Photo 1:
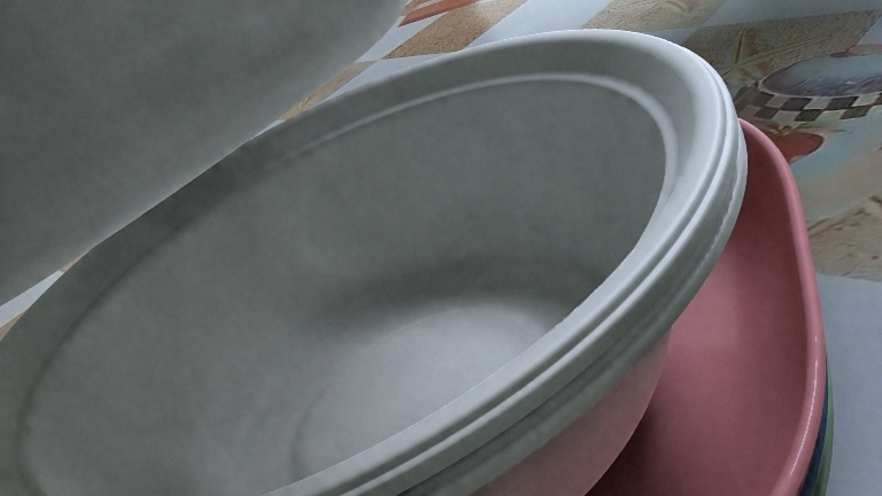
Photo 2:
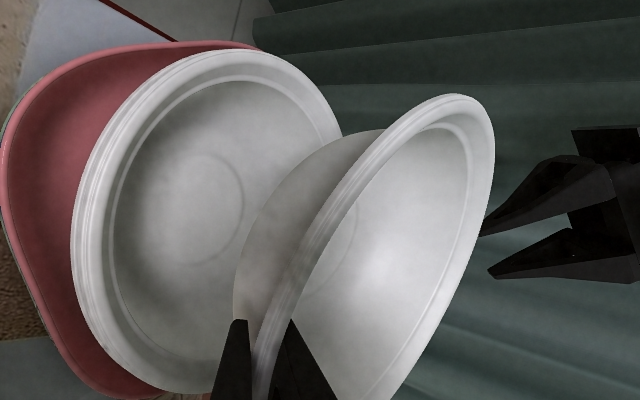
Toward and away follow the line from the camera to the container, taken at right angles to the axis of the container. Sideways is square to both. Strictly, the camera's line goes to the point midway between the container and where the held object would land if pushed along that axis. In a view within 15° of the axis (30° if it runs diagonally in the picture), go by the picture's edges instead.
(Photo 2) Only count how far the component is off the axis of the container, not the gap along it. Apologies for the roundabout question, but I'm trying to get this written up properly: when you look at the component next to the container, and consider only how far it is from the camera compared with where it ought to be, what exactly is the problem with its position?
It's too far from the camera
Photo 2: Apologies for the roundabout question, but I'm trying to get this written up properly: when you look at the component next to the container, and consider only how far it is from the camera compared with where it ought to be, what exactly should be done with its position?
Move it closer to the camera
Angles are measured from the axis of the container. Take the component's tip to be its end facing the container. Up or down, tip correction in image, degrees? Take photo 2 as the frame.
Down 13°
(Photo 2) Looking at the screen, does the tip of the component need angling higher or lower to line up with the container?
Lower
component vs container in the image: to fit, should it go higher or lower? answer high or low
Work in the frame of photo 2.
high
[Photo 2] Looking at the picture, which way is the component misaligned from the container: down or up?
Down
